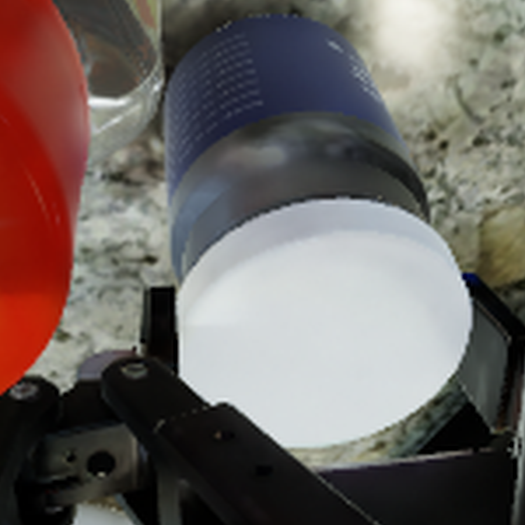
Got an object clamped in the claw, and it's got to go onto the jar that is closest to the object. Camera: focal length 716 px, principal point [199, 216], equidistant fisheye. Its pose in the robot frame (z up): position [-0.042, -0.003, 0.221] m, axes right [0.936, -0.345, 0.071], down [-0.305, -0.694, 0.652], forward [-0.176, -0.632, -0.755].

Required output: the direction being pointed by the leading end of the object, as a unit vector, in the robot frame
[0.00, -0.12, -0.99]
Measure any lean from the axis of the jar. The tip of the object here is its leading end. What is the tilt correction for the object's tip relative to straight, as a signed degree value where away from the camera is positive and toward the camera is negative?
-7°
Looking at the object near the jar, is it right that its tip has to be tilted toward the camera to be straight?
Yes
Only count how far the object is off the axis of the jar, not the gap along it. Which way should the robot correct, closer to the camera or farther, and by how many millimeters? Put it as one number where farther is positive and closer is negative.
-4 mm
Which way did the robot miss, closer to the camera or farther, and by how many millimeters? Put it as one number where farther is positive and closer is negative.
+4 mm
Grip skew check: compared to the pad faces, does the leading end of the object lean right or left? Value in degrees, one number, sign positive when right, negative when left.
0
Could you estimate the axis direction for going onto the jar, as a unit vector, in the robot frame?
[0.00, 0.00, -1.00]
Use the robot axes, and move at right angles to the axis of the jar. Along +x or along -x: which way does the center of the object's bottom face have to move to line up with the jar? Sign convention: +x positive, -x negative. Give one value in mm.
1
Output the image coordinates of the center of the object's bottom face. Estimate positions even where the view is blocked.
[319, 320]
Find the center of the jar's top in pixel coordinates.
[313, 292]
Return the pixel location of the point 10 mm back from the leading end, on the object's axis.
[326, 352]
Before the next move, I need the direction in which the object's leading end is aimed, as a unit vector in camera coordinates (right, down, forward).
[-0.03, -0.57, 0.82]
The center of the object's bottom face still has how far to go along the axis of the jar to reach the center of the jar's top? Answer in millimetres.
5 mm
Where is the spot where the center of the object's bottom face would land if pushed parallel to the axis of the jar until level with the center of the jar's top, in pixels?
[314, 303]
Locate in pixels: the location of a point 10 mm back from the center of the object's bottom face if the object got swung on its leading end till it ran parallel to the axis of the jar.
[327, 355]
